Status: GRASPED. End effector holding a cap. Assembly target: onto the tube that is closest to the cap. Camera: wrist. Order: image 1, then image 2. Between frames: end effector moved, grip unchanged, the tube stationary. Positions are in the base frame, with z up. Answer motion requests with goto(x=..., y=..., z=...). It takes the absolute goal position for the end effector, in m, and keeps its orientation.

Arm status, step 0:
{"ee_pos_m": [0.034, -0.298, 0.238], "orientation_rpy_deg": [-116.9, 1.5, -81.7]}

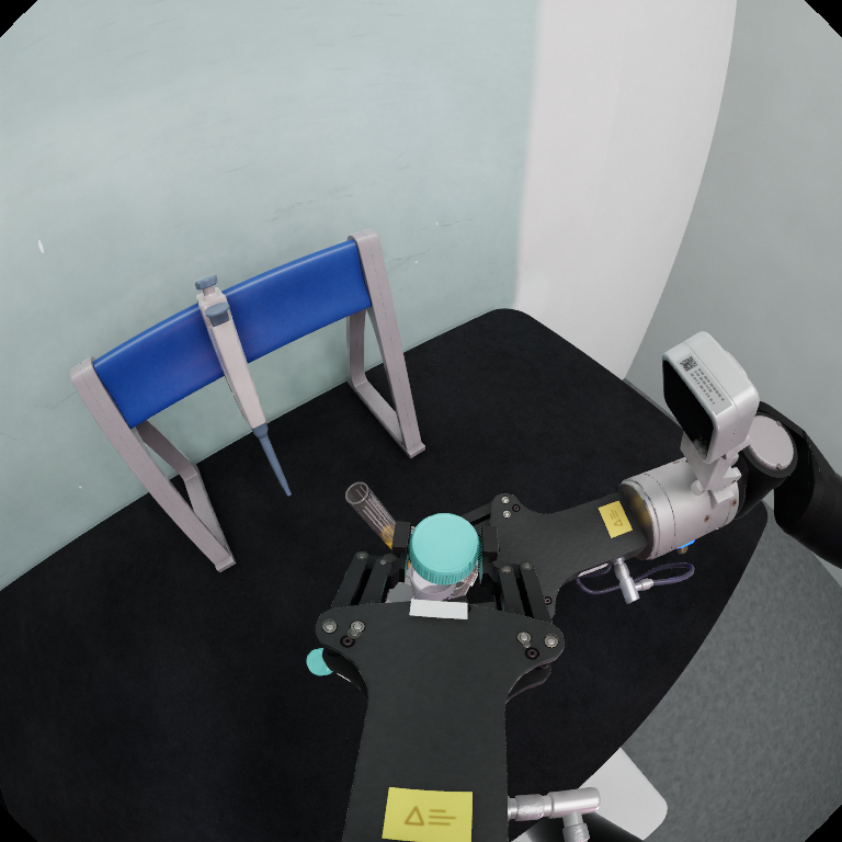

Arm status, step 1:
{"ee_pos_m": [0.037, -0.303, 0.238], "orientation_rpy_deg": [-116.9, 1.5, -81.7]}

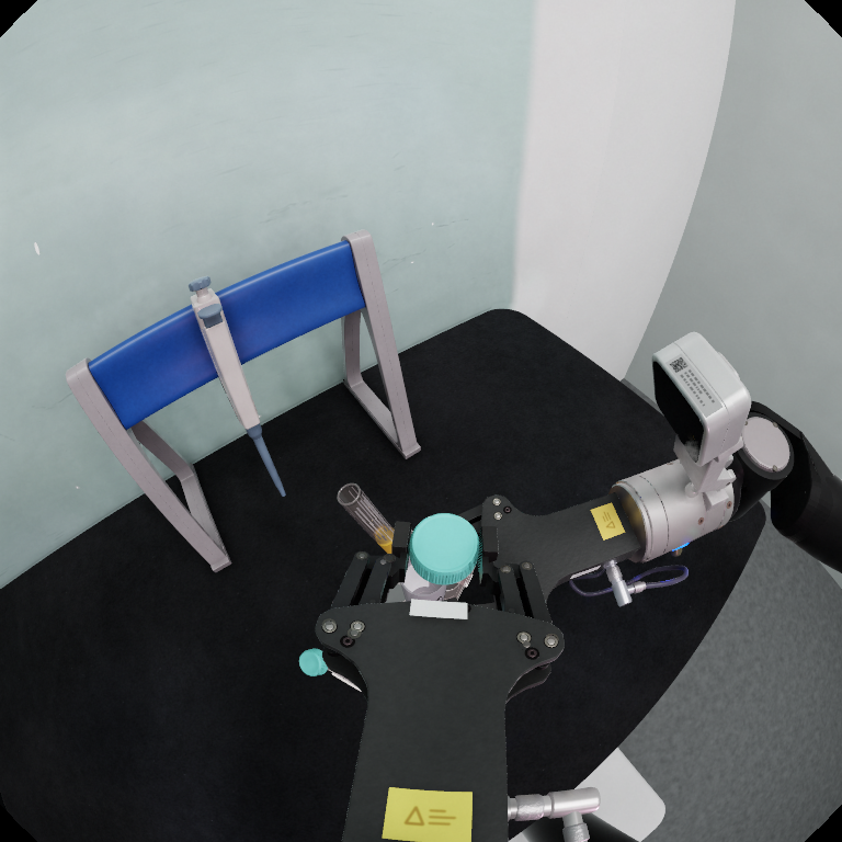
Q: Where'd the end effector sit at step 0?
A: [0.034, -0.298, 0.238]
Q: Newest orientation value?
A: [-116.9, 1.5, -81.7]
